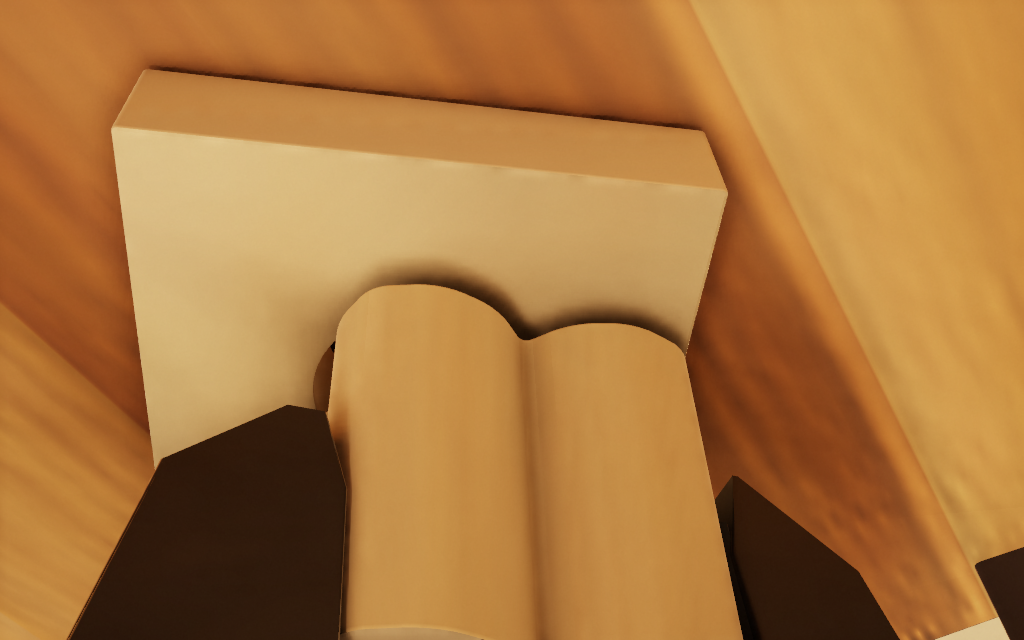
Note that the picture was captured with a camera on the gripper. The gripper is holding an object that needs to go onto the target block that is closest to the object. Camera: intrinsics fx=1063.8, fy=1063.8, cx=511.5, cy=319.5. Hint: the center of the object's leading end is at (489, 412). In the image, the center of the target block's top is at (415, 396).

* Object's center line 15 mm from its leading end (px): (494, 579)
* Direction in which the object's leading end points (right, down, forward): [-0.04, -0.71, 0.70]
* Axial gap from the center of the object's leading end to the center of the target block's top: 2.2 mm
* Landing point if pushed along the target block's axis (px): (488, 393)
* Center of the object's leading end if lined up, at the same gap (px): (414, 415)
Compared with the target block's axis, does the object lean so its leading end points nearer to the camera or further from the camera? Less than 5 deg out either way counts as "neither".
Nearer
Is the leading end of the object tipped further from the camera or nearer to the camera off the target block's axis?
Nearer
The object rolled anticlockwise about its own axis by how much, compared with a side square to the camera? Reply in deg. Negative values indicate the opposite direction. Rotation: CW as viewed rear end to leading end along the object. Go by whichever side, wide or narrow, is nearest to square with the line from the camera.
-18
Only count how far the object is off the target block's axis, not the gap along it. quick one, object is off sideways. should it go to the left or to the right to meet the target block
to the left
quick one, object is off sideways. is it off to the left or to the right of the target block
to the right
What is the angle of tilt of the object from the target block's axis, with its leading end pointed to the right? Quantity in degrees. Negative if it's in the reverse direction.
0
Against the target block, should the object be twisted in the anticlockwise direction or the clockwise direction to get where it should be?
anticlockwise
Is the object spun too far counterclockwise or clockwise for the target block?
Clockwise
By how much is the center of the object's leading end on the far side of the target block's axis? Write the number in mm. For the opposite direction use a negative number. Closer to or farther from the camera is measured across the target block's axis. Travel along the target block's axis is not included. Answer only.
-0.3
